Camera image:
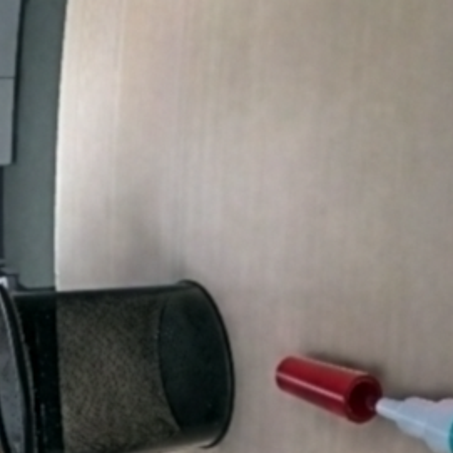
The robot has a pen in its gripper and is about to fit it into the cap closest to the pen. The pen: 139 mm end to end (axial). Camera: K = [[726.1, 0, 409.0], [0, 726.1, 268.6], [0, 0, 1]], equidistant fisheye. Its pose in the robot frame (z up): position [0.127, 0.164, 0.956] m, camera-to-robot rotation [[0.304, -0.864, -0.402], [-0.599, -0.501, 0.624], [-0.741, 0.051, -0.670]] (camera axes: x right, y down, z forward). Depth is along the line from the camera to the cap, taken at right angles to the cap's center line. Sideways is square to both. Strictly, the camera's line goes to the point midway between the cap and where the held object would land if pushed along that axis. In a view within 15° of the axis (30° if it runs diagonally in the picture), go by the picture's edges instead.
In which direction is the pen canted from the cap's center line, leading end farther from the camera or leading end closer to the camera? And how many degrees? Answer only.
farther, 1 degree

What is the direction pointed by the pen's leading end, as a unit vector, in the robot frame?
[-0.44, 0.90, 0.00]

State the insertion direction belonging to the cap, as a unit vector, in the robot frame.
[-0.43, 0.90, 0.01]

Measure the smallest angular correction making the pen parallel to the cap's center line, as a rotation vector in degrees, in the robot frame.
[0, 0, -1]

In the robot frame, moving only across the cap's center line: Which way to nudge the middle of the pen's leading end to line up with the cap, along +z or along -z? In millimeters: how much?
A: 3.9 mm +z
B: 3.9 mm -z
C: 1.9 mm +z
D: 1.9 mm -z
D

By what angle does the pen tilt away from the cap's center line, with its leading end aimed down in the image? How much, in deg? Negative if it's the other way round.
0

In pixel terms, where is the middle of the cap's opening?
[363, 399]

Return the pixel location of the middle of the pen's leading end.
[368, 401]

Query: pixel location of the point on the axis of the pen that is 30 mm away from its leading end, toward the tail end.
[434, 422]

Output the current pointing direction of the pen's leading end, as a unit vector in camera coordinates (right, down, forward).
[-0.67, -0.07, 0.74]

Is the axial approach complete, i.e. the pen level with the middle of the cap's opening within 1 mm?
no

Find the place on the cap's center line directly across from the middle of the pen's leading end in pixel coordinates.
[372, 402]

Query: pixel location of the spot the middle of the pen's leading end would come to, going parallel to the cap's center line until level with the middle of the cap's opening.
[359, 398]
